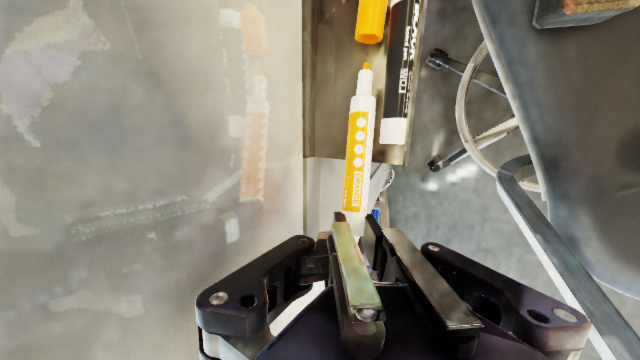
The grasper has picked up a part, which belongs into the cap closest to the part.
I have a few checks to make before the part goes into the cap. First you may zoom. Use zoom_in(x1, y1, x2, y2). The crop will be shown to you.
zoom_in(320, 20, 420, 120)
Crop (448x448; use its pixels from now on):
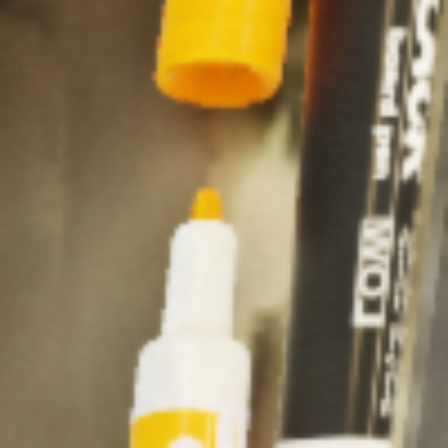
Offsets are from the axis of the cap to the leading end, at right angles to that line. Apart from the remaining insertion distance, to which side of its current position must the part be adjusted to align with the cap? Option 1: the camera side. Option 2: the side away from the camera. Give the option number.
1
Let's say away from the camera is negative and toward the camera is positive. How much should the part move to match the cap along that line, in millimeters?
+4.7 mm
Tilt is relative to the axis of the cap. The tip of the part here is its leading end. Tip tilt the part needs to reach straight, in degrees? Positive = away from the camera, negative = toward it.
-13°
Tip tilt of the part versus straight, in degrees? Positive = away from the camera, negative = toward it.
+13°
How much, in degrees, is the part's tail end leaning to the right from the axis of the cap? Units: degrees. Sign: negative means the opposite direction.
3
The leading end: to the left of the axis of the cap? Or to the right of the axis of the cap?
right
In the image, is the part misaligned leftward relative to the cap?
No
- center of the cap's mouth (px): [216, 84]
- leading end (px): [208, 191]
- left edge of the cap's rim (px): [167, 81]
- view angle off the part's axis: 62°
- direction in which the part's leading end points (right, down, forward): [0.09, -1.00, 0.02]
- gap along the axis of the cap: 13.2 mm
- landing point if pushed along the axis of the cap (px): [221, 96]
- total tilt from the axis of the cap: 13°
